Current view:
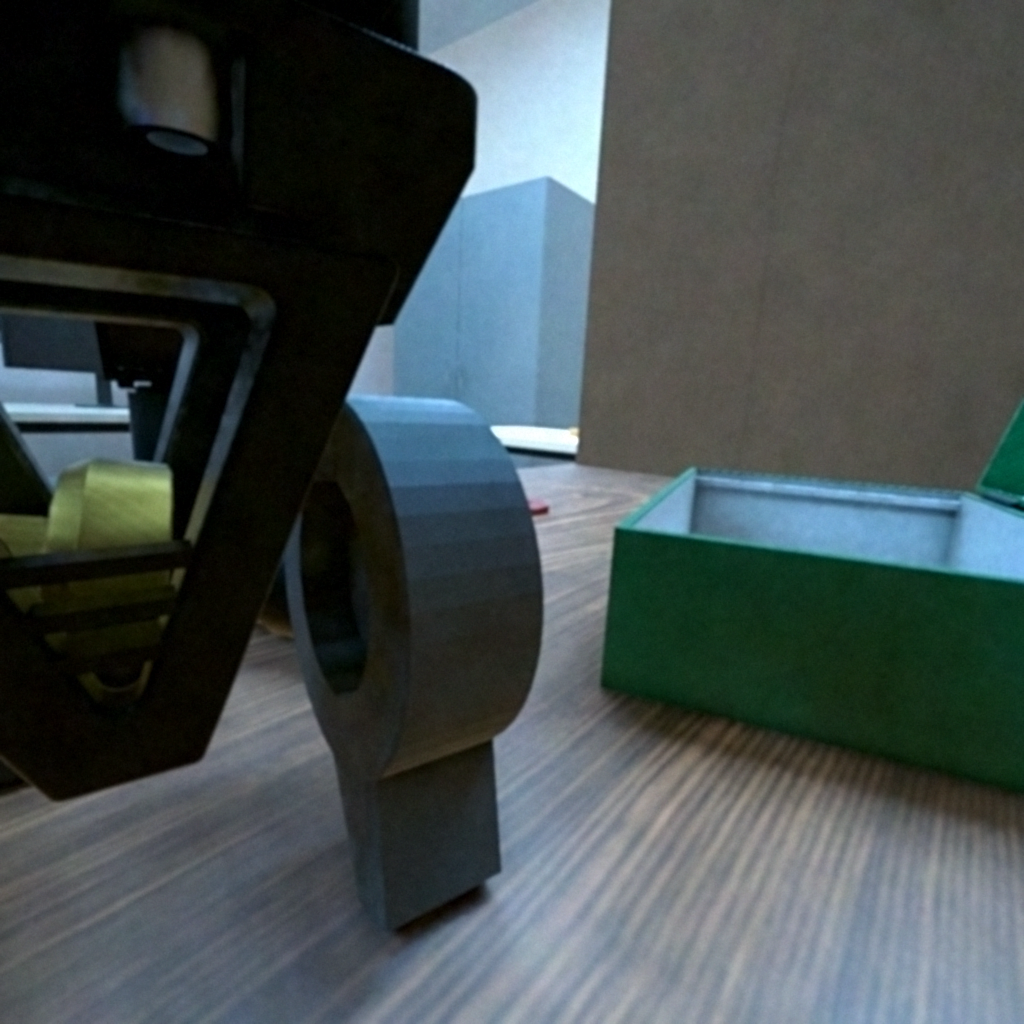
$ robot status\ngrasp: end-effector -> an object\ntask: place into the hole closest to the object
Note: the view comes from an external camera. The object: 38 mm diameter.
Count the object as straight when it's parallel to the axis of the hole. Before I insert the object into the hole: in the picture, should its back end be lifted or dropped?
Dropped
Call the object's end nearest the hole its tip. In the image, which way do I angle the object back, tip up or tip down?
Tip up
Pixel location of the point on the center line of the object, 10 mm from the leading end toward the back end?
(68, 597)
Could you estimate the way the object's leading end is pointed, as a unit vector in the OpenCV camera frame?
[0.81, 0.08, 0.58]
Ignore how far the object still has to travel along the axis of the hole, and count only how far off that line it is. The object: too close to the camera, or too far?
Too close
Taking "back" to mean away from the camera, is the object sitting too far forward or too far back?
too far forward
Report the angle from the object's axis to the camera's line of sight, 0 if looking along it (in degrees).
86
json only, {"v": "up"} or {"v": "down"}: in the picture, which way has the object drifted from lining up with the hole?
{"v": "up"}
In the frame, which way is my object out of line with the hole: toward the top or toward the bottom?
top
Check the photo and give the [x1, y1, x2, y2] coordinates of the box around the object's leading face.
[141, 467, 172, 738]
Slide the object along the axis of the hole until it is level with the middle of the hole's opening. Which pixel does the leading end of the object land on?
(338, 573)
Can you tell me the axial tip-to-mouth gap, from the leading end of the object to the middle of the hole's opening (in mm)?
26.8
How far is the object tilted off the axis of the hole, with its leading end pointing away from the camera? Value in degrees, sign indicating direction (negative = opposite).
+2
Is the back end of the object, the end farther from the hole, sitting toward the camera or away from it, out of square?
Toward the camera
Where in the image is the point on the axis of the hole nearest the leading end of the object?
(155, 609)
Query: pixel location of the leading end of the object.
(155, 596)
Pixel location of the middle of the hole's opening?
(328, 584)
